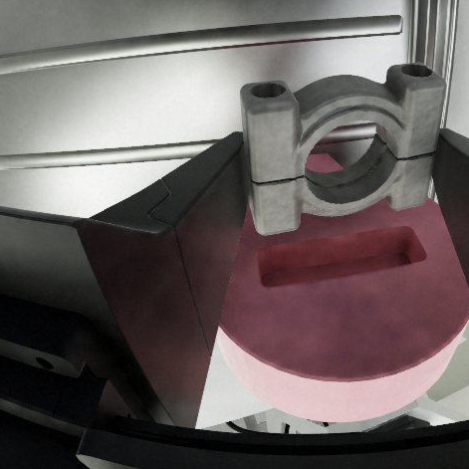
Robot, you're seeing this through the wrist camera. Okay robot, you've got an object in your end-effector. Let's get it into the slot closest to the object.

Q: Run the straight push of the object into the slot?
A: Not yet. Turn the object 5° clockwise, as seen from its rear end. Then push it straight in.
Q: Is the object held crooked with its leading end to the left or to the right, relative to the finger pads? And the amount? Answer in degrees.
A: 1° left
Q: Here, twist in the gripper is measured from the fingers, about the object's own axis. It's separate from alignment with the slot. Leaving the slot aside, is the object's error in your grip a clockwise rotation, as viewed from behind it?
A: No
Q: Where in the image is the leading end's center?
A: (341, 209)
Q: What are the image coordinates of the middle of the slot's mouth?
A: (341, 255)
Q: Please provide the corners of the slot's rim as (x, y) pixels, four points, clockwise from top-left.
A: (255, 246), (409, 223), (429, 259), (260, 288)
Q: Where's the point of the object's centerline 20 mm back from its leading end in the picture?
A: (344, 149)
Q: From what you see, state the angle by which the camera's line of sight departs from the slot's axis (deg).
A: 43
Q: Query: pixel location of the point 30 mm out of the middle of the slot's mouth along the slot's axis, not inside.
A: (346, 177)
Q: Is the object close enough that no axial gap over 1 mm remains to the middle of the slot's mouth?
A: No
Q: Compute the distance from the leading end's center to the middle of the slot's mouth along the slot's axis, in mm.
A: 19.5
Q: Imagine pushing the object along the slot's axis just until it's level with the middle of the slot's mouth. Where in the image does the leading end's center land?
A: (338, 256)
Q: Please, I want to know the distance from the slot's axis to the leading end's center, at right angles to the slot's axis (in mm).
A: 1.1
